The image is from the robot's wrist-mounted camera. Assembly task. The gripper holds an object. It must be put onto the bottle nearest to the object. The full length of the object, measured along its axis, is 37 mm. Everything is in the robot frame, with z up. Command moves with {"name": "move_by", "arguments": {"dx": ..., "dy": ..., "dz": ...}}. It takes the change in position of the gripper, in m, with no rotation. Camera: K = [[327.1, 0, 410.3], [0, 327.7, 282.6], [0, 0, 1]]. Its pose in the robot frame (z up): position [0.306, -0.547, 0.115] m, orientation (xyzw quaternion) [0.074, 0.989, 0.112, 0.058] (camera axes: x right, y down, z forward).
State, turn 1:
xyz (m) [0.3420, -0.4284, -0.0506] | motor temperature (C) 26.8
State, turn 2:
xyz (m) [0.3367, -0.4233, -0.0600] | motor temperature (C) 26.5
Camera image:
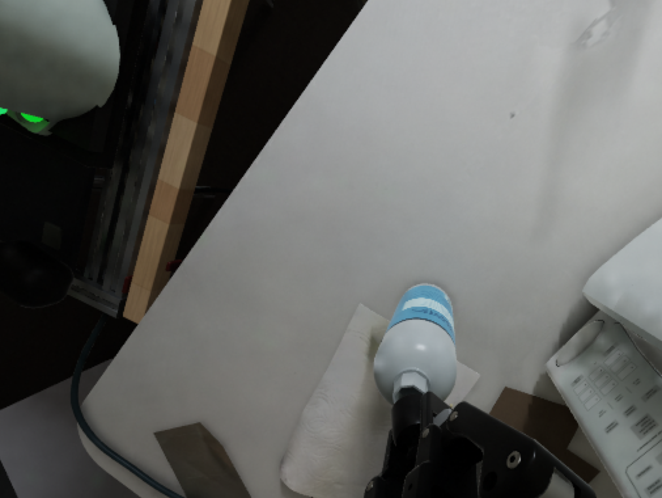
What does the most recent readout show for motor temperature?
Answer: 26.5 C

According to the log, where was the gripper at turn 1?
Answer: [0.3420, -0.4284, -0.0506]

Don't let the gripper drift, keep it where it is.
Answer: {"name": "move_by", "arguments": {"dx": 0.0000, "dy": 0.0000, "dz": 0.0000}}

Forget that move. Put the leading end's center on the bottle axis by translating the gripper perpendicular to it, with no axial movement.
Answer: {"name": "move_by", "arguments": {"dx": 0.0027, "dy": -0.0022, "dz": 0.0000}}
